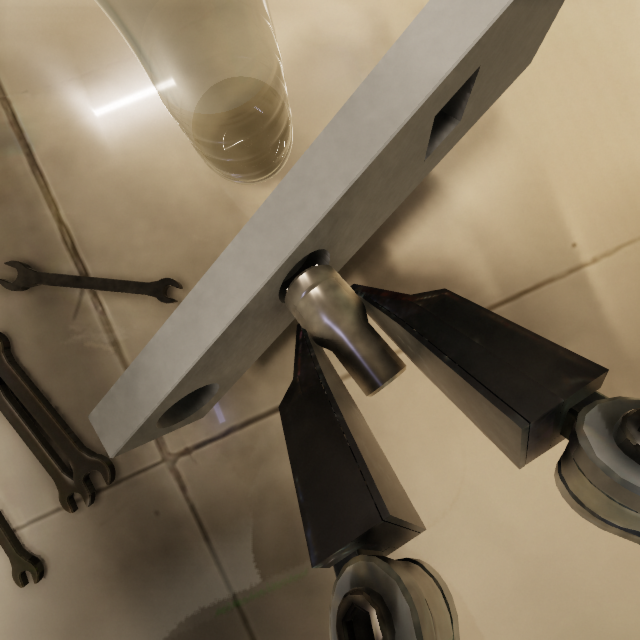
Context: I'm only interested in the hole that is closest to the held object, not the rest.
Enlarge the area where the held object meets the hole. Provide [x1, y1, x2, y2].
[250, 220, 440, 410]
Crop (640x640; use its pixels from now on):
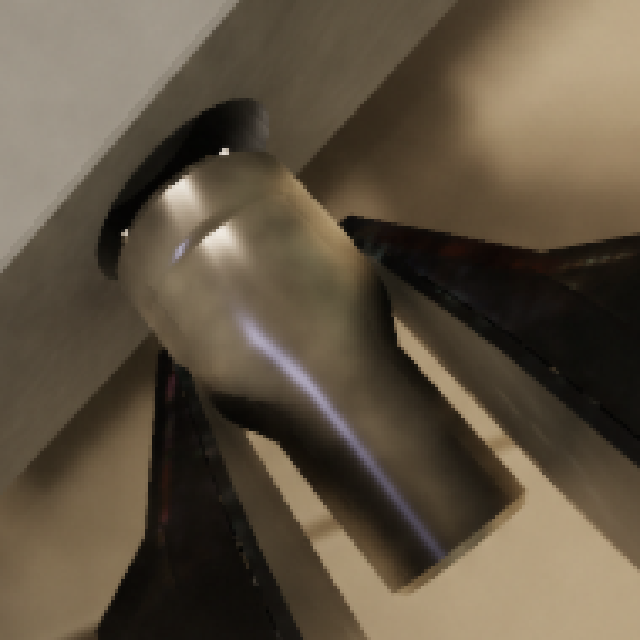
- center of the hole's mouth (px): (187, 195)
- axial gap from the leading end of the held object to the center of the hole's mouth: 2 mm
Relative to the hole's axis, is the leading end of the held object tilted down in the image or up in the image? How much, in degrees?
up, 6°
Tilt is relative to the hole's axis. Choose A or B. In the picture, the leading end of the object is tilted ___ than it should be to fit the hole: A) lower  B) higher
B
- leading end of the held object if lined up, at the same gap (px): (197, 205)
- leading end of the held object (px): (193, 217)
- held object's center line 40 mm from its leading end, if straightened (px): (482, 498)
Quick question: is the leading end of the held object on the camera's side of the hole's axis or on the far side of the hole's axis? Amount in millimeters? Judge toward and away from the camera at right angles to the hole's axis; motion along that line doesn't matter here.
far side, 1 mm
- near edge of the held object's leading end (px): (155, 179)
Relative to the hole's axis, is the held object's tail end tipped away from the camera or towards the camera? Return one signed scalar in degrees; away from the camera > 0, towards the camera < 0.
-7
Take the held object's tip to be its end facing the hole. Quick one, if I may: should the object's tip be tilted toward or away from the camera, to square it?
Toward
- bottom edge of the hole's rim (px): (108, 278)
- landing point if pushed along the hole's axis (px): (182, 206)
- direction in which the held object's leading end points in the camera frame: [-0.58, -0.74, 0.34]
